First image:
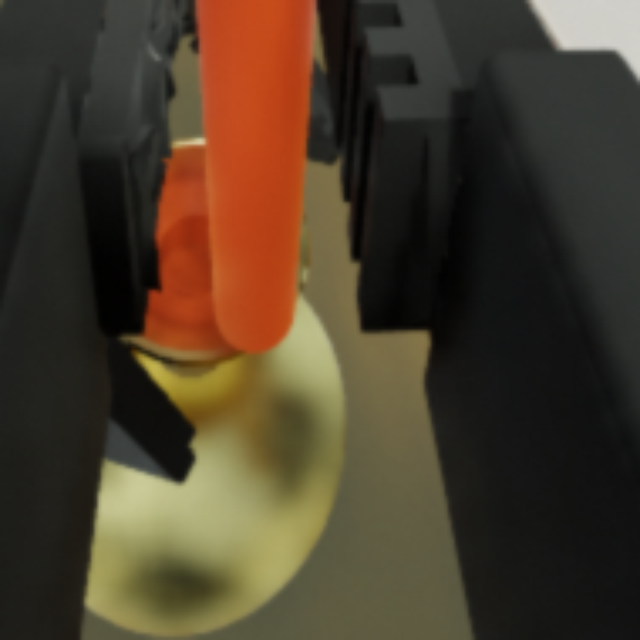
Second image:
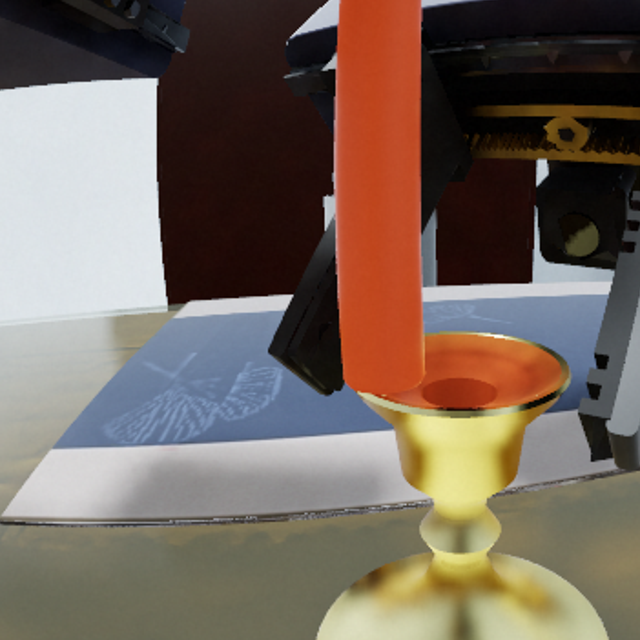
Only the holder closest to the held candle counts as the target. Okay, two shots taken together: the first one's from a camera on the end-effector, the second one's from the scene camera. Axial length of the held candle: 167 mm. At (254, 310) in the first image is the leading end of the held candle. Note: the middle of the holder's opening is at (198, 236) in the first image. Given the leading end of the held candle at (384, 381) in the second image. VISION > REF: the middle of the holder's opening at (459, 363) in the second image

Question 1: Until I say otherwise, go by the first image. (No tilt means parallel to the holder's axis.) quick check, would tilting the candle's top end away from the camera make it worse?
no
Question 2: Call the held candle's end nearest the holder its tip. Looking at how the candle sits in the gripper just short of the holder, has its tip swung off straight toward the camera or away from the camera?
Its tip has swung 1.6° away from the camera.
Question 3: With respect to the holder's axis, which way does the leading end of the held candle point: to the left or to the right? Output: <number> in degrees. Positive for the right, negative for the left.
4.3
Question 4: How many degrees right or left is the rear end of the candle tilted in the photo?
4.3° left.
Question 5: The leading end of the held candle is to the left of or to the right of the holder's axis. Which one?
Right
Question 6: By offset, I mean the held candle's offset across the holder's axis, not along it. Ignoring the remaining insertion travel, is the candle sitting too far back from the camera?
No.
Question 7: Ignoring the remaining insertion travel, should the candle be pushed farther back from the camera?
Yes.
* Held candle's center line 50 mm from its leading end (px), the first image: (255, 107)
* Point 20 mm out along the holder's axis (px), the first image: (203, 163)
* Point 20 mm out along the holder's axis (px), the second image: (461, 236)
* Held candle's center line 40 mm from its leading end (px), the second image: (377, 93)
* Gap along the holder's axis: 1 mm
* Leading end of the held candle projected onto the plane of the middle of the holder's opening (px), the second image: (384, 385)
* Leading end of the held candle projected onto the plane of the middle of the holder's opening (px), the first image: (254, 312)
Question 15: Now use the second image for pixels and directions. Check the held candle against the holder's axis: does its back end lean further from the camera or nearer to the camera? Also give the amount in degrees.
Further, 4.5°
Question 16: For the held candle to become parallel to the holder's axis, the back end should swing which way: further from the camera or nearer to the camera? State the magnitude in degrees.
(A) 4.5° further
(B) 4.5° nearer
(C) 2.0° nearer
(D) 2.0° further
B
